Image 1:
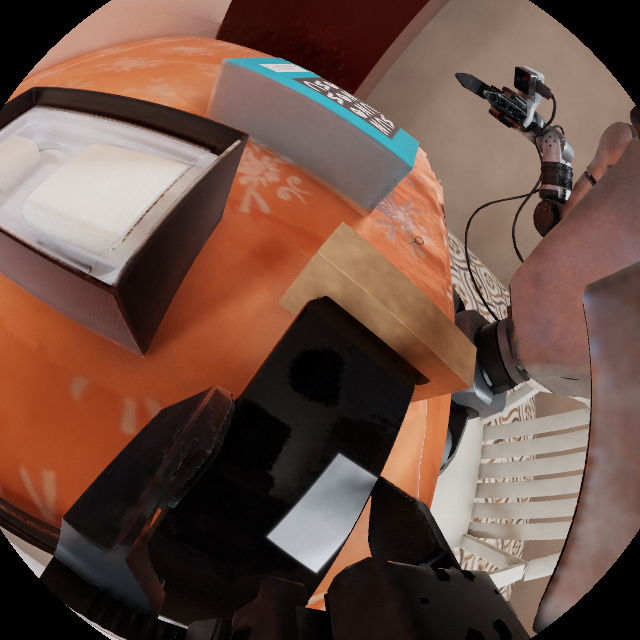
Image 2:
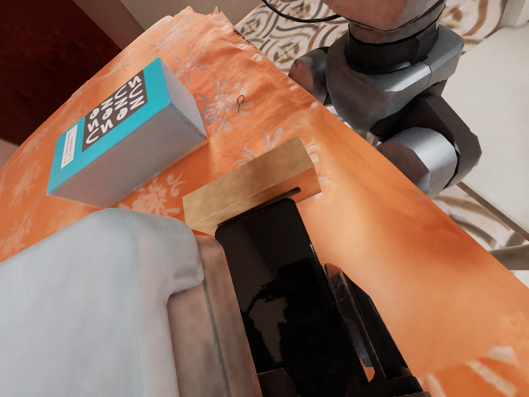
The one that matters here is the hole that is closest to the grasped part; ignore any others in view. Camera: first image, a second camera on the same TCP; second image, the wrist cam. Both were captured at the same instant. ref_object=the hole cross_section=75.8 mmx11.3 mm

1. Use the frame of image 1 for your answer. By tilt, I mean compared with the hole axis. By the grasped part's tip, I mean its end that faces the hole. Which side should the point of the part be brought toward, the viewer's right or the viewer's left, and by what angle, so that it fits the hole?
The viewer's left, 2.3°

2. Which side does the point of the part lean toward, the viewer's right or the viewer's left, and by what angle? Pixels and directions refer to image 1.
The viewer's right, 2.3°

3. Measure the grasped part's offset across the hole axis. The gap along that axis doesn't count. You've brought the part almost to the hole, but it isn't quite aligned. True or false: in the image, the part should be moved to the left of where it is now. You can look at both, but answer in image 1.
False

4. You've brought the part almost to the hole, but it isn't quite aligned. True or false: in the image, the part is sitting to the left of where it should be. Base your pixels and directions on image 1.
True

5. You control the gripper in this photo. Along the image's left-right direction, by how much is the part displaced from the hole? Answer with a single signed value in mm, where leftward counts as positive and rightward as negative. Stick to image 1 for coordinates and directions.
+5.3 mm

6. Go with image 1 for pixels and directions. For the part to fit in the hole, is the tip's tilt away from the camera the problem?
No

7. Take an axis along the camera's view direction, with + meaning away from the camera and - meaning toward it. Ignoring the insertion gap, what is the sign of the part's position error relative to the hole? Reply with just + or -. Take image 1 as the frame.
-

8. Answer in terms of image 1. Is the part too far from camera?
No
